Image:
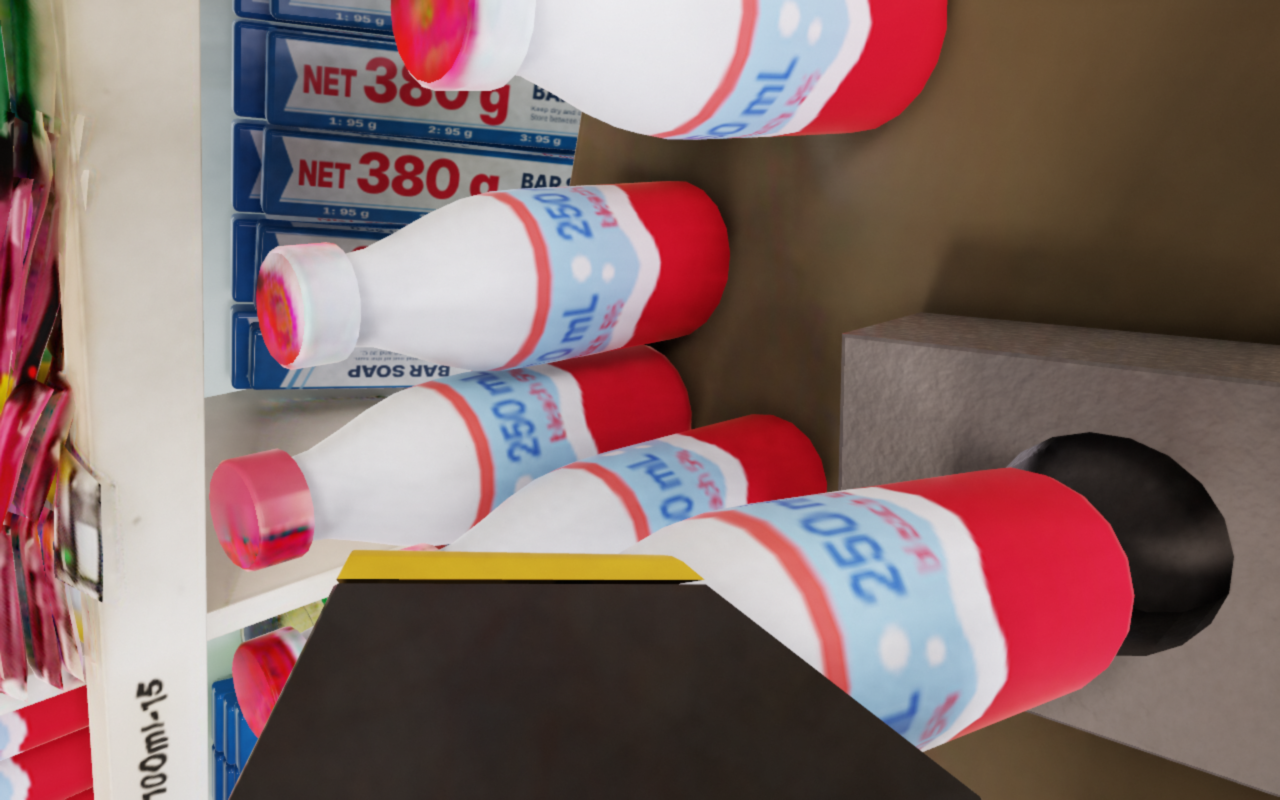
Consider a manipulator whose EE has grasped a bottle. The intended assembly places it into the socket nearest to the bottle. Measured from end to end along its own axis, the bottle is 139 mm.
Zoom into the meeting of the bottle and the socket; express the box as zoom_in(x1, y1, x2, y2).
zoom_in(550, 70, 1280, 800)
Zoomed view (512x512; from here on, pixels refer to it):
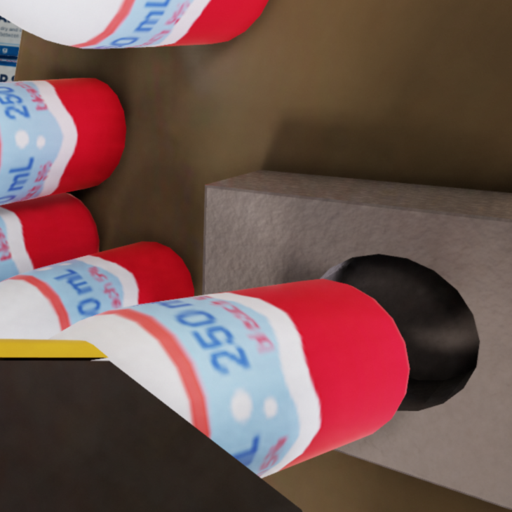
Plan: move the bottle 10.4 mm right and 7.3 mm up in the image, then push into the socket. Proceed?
Not yet. Swing the bottle's rear end 11° right and 6° down in the image, pivoting on its leading end. Then make that move, and push it straight in.
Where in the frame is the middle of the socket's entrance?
(384, 333)
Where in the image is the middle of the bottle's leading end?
(334, 356)
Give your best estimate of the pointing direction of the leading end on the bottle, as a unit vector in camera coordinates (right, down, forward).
[0.79, -0.04, 0.61]
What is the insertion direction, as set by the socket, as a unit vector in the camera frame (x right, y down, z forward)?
[0.67, -0.19, 0.72]
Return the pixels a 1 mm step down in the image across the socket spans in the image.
3.3
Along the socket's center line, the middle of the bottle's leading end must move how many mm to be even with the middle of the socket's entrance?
8.3 mm
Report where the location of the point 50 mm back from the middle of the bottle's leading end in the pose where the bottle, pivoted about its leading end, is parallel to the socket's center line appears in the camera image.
(251, 421)
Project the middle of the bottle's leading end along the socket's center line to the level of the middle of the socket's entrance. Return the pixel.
(345, 347)
